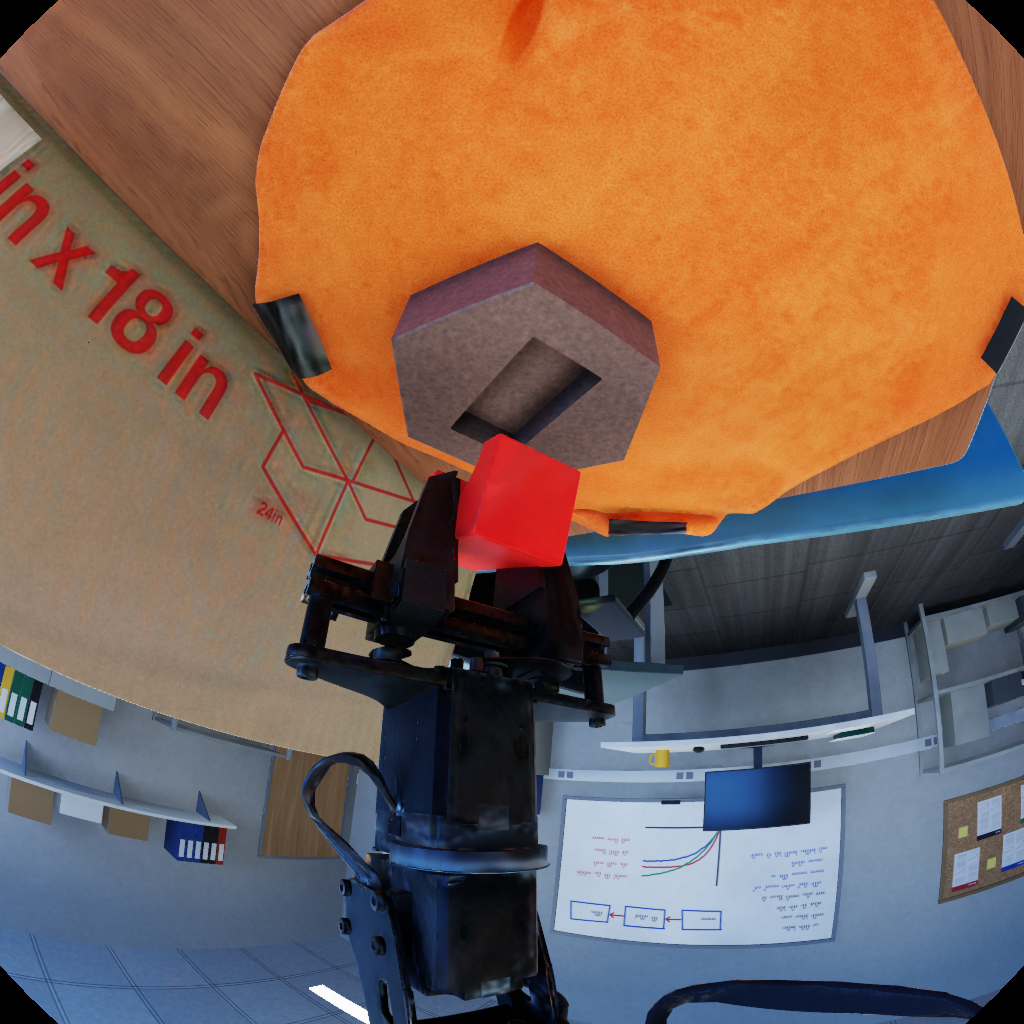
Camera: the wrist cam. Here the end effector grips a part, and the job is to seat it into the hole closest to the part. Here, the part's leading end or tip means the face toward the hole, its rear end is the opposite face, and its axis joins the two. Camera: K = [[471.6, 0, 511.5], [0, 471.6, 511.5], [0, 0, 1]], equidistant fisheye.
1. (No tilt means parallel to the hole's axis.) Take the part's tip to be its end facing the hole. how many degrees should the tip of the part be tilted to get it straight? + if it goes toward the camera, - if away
-15°
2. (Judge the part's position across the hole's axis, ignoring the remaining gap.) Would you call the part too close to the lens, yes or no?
No
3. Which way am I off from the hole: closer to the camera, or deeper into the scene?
Deeper into the scene.
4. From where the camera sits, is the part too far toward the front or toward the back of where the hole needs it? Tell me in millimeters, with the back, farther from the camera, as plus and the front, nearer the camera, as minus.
+2 mm
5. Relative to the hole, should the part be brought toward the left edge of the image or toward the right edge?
It should be brought toward the right edge.
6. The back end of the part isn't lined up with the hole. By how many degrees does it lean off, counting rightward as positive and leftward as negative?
-7°
